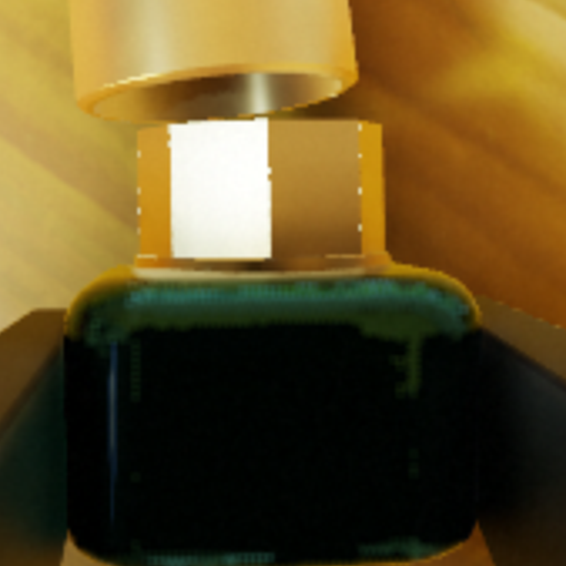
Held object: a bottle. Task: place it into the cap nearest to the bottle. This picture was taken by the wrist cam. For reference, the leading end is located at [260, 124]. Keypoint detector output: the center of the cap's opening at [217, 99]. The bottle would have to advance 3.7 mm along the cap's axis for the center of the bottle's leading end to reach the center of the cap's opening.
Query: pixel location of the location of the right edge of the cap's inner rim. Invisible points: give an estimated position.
[342, 86]
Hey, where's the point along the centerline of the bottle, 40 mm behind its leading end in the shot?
[262, 502]
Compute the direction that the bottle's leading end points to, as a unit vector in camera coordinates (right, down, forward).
[-0.01, -1.00, 0.06]
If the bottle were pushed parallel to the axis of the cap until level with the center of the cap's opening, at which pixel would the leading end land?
[256, 89]
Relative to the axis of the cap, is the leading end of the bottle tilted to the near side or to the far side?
Near side
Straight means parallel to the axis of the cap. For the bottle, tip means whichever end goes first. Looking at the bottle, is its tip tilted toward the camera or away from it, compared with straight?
toward
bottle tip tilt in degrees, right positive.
5
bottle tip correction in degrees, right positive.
-5
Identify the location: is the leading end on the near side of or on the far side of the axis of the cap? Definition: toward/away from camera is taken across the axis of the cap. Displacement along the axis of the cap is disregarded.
Near side
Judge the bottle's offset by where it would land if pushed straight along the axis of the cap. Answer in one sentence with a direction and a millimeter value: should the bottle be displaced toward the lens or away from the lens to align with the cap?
It should be displaced 3.4 mm away from the lens.
